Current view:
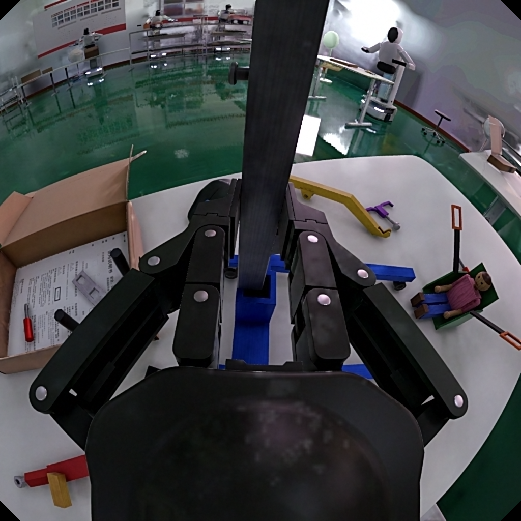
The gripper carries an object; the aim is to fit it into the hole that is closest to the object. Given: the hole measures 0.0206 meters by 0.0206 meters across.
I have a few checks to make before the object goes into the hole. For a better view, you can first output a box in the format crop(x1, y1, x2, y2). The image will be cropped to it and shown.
crop(170, 200, 290, 320)
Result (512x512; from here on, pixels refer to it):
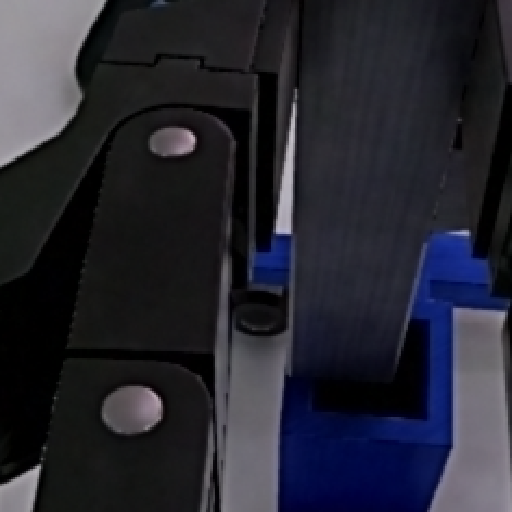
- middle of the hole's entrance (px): (370, 364)
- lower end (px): (342, 335)
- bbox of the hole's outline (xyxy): [310, 312, 426, 419]
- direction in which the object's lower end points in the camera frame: [-0.10, 0.52, 0.85]
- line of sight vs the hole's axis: 30°
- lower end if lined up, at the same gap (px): (371, 360)
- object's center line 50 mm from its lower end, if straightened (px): (364, 163)
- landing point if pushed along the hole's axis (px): (341, 339)
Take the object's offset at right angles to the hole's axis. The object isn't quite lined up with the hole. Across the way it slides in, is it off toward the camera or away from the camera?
away
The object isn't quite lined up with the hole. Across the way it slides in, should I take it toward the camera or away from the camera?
toward
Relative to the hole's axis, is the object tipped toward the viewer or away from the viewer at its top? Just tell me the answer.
toward
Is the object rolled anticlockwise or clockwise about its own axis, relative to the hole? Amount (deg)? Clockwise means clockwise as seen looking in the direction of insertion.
anticlockwise, 1°
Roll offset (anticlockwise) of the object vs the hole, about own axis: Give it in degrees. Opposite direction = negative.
1
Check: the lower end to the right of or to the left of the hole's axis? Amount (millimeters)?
left, 6 mm
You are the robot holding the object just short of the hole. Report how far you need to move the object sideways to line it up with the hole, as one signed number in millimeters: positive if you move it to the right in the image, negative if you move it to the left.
+6 mm
